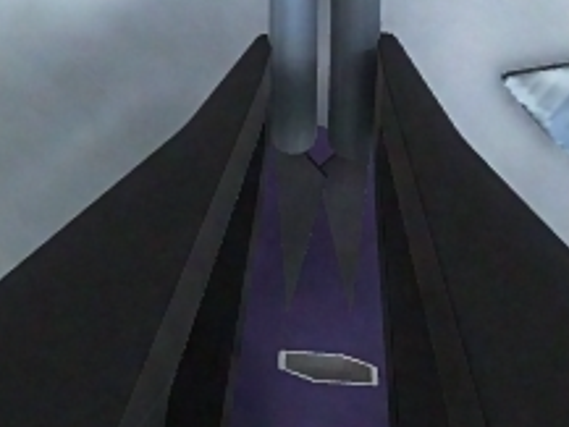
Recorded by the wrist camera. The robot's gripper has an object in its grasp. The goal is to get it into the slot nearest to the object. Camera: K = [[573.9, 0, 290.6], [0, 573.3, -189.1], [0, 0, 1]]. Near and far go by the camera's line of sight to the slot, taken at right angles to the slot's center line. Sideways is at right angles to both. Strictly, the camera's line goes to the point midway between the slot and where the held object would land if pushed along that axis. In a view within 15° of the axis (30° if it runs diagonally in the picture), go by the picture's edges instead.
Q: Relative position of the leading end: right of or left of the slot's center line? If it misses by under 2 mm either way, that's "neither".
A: Left
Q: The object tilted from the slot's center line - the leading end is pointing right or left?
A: Right
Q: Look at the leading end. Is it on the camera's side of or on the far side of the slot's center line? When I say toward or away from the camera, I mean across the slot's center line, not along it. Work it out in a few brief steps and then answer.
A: Leading end at [319, 314], slot at [328, 367]
Gap along the axis ≈ 4.7 mm
Pushed straight in, it lands at [313, 325]
Its miss has a component of 19.3 px away from the camera
Scale that way ≈ 5.43 px/mm
Offset = 19.3 / 5.43 = 3.6 mm
=> Far side
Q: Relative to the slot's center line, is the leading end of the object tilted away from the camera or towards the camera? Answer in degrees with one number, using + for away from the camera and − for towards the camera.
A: -3
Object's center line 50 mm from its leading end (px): [322, 99]
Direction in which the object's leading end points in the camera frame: [0.00, 0.98, 0.21]
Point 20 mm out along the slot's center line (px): [358, 315]
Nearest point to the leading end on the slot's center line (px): [335, 356]
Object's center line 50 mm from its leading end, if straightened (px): [399, 160]
